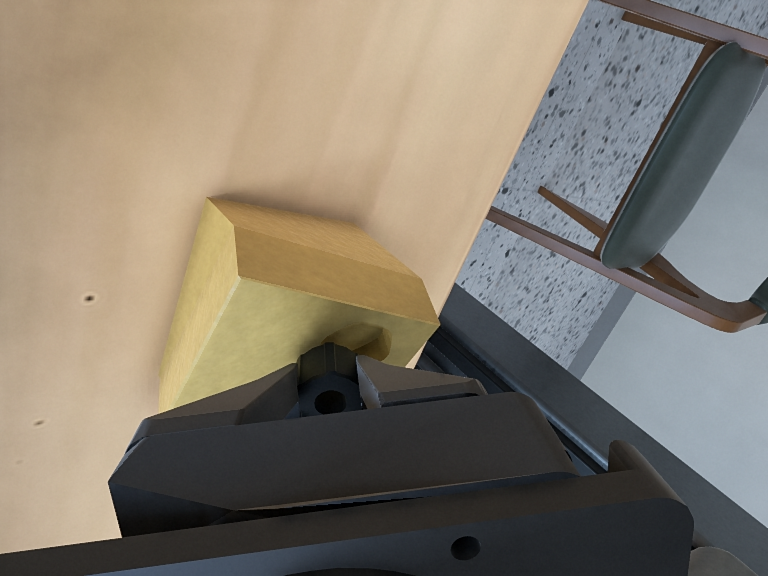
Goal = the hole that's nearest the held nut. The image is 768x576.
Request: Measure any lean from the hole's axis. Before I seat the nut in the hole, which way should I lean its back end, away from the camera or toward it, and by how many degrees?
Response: Away from the camera, by 16 degrees.
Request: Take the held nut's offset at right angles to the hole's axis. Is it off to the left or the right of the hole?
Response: left
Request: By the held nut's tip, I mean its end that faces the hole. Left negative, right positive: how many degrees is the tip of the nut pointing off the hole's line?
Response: 5°
